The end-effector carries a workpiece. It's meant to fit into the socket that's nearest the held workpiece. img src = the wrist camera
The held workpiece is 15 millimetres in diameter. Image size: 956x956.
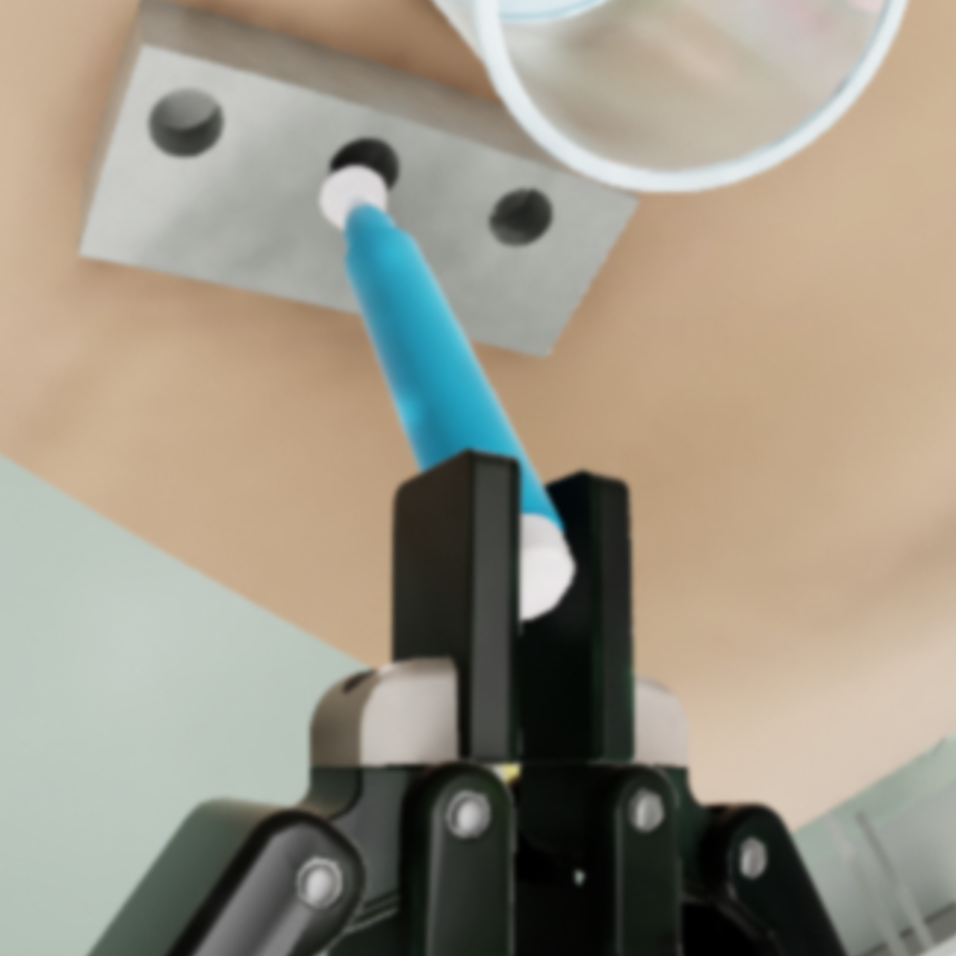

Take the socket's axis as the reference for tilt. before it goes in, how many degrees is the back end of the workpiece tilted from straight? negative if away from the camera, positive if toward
+5°
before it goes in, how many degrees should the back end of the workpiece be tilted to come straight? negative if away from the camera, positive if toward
-5°
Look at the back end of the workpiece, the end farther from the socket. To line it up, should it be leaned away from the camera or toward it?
Away
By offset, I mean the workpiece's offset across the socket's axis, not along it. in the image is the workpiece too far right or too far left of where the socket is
too far left
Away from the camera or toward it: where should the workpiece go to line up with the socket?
Away from it
